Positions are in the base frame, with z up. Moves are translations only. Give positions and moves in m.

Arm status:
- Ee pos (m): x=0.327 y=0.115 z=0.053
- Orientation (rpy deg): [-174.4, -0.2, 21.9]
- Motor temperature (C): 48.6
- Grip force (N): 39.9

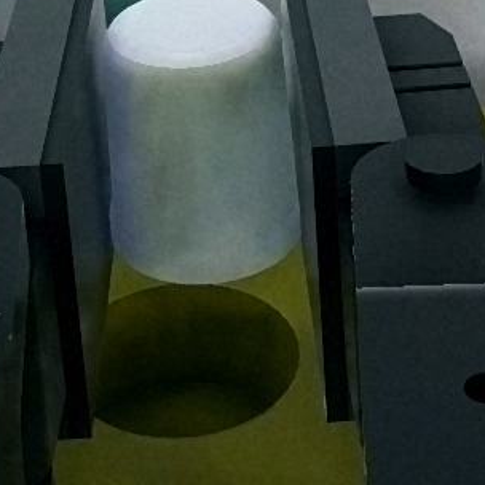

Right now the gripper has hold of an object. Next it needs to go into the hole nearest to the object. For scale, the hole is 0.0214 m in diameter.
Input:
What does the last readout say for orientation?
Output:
[-174.4, -0.2, 21.9]

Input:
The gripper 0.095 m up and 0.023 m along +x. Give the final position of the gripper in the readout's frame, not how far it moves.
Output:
x=0.350 y=0.115 z=0.148
